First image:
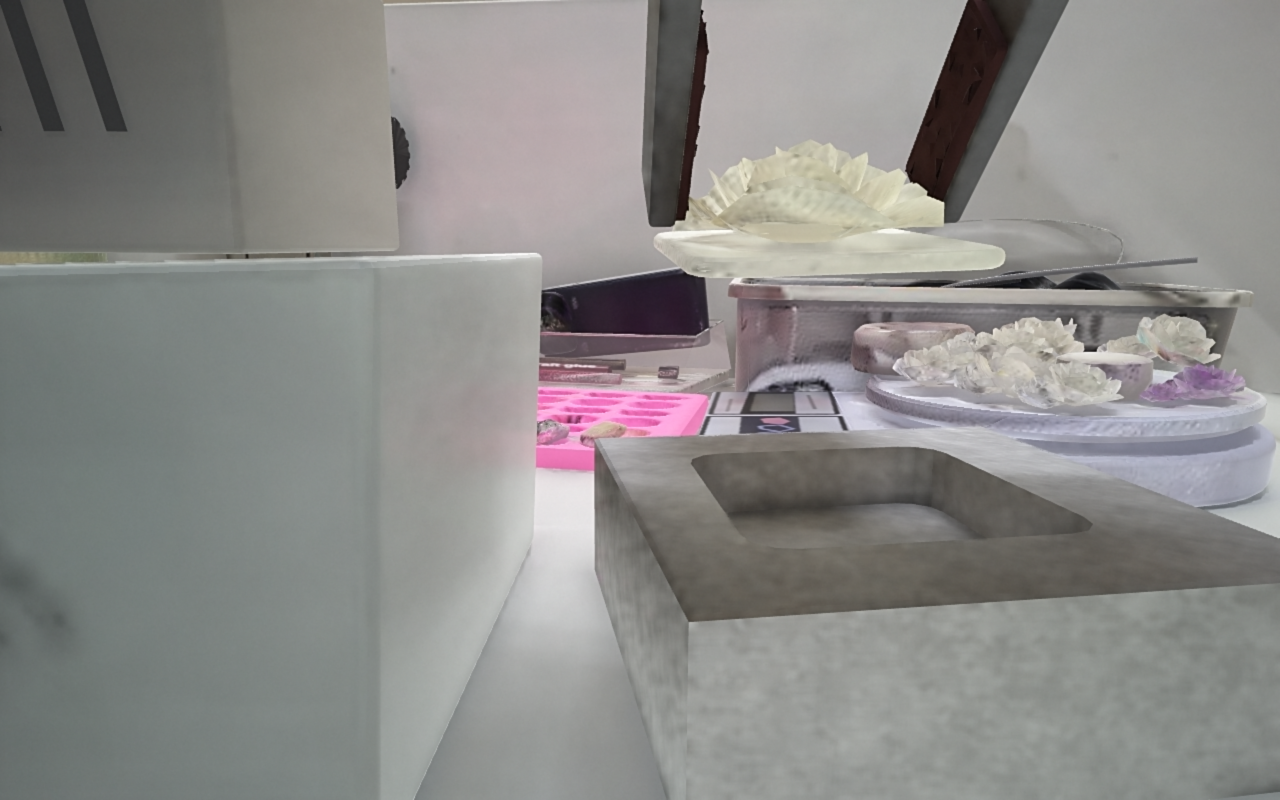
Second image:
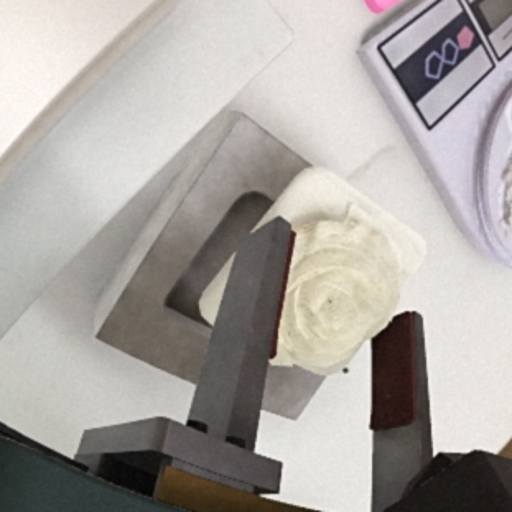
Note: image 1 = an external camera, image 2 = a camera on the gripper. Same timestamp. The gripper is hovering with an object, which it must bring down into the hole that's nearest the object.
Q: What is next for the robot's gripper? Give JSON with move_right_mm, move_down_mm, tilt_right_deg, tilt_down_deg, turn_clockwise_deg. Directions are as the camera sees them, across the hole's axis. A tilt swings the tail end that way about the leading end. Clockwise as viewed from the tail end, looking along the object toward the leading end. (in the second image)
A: {"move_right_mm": -5.0, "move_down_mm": 19.0, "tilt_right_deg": 4, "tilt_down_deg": -3, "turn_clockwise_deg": -1}
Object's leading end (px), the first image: (803, 256)
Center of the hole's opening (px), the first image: (860, 487)
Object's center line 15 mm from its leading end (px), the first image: (806, 185)
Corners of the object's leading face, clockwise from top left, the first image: (638, 246), (880, 240), (1022, 269), (692, 280)
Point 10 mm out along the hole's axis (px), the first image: (863, 439)
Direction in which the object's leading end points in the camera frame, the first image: [0.01, 0.96, 0.26]
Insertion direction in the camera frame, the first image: [-0.01, 0.98, 0.18]
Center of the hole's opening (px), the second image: (261, 282)
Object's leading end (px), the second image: (319, 276)
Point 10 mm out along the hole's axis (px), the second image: (269, 291)
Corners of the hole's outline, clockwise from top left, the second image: (243, 177), (355, 251), (279, 369), (156, 312)
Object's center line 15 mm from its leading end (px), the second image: (337, 295)
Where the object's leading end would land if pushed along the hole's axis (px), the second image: (270, 239)
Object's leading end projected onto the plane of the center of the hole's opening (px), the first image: (795, 466)
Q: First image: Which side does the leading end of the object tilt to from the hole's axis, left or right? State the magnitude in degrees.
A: 0°
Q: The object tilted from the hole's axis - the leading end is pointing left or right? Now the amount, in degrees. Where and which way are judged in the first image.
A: 0°
